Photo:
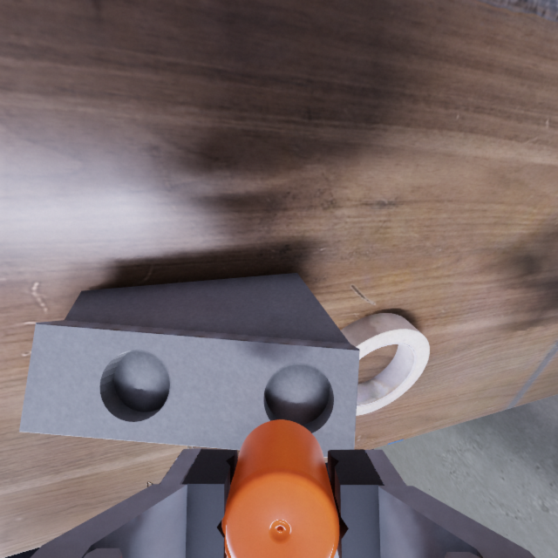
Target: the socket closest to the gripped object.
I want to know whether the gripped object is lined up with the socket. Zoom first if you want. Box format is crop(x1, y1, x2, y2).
crop(150, 258, 450, 558)
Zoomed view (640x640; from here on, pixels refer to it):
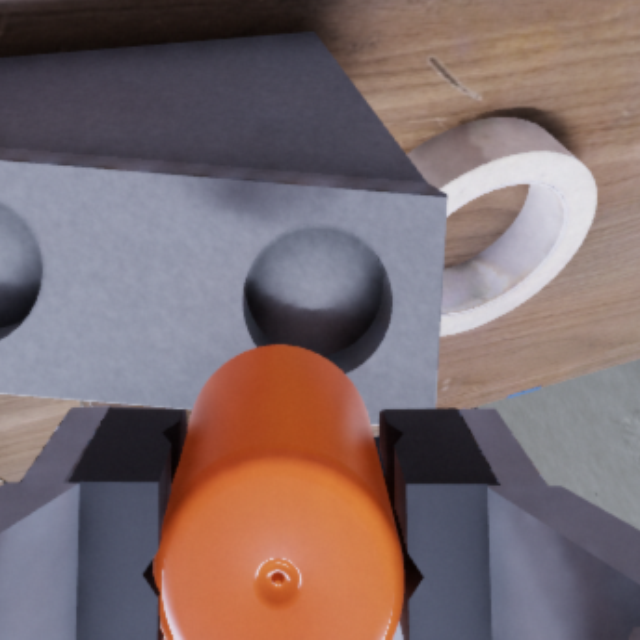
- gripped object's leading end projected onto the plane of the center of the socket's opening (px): (277, 337)
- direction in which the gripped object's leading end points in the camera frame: [0.01, 0.07, 1.00]
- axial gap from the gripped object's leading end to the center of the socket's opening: 34.5 mm
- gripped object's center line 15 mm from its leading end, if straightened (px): (280, 515)
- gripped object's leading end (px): (279, 438)
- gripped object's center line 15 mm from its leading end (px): (278, 517)
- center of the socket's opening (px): (317, 301)
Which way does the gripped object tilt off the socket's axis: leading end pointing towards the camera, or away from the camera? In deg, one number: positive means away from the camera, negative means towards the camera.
-1
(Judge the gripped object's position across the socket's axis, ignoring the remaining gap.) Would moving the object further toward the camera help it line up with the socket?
Yes
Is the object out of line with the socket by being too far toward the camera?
No
